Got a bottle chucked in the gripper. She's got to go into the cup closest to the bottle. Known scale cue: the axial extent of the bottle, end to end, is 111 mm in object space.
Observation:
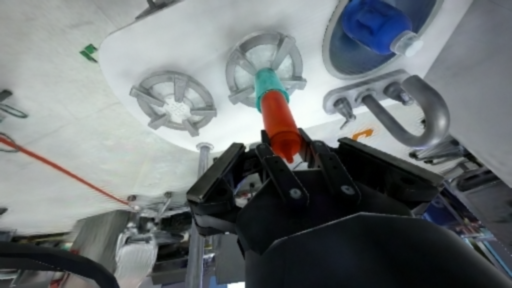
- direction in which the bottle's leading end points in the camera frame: [-0.05, -0.66, 0.75]
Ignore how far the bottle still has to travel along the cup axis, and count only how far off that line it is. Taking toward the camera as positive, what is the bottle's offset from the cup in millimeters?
6 mm
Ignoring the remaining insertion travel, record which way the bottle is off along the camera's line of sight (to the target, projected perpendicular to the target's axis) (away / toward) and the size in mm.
Toward, 6 mm
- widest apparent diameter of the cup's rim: 33 px
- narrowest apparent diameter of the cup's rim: 25 px
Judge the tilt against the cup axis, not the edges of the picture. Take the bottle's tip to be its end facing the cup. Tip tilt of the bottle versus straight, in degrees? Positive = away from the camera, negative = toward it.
+12.2°
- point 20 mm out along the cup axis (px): x=275, y=112
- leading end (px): x=272, y=102
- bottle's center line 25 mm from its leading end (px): x=275, y=111
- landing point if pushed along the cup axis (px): x=272, y=100
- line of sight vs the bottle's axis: 27.5°
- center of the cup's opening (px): x=272, y=103
